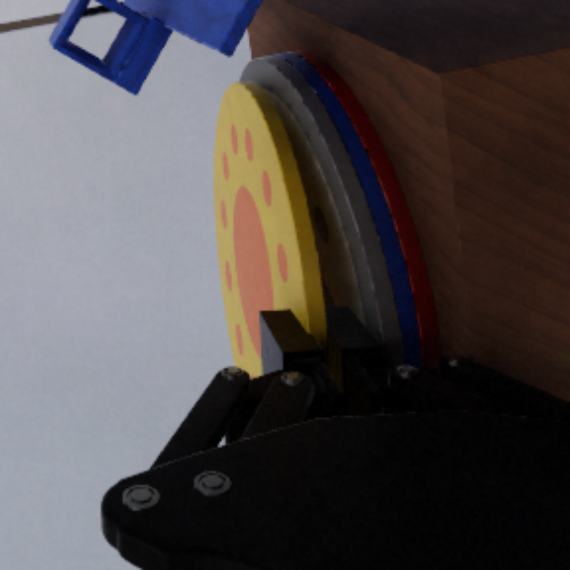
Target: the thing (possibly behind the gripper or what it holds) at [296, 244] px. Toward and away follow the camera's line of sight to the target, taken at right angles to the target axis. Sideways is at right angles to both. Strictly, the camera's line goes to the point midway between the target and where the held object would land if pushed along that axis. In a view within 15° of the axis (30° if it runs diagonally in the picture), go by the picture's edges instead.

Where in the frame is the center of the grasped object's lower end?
[267, 269]

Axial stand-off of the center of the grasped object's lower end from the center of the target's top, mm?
7.5 mm

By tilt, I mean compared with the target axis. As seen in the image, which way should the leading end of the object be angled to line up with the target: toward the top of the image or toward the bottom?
top

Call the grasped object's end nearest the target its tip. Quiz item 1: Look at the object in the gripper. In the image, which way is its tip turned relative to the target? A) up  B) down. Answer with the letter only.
B

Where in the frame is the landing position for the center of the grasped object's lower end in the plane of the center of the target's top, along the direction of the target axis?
[296, 262]

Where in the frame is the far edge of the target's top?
[256, 254]

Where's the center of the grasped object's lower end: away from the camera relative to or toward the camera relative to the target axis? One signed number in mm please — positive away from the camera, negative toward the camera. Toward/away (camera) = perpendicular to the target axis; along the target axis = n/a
5.1

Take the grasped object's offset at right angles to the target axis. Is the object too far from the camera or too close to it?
Too far from the camera, by 5.1 mm.

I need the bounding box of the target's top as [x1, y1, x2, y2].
[235, 59, 388, 460]

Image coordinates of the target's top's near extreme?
[357, 228]

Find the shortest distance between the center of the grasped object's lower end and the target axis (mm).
6.6 mm
